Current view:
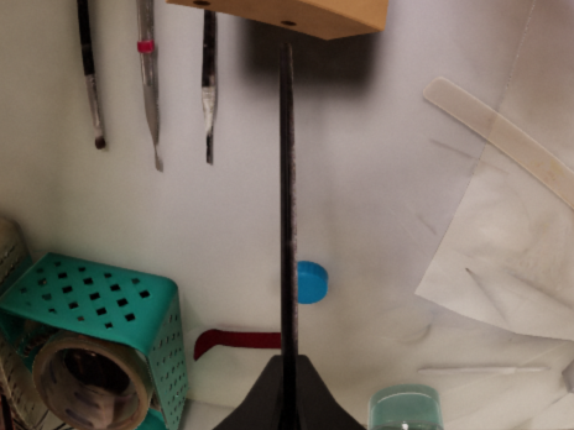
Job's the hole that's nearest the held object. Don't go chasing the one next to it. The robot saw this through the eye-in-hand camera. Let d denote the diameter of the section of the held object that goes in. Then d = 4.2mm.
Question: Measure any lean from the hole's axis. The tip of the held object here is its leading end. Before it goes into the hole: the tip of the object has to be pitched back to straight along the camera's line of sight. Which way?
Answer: Toward the lens

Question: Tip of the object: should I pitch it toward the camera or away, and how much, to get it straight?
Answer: Toward, 14°

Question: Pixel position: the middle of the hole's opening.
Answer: x=288, y=23

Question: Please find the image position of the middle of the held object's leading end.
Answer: x=285, y=43

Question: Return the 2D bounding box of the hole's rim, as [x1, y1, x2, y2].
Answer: [280, 20, 296, 25]

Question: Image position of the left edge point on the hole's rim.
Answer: x=280, y=22

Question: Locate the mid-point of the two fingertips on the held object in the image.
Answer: x=289, y=370

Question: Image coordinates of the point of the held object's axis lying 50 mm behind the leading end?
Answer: x=288, y=204

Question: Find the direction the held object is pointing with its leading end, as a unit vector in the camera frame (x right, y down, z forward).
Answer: [-0.01, -0.99, -0.10]

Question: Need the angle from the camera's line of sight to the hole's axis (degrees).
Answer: 74°

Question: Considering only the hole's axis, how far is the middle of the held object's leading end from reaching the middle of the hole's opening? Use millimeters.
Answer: 7.3 mm

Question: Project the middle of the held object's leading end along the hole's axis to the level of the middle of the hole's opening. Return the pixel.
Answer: x=288, y=21

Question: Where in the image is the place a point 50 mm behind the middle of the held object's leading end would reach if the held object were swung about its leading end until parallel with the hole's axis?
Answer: x=262, y=199
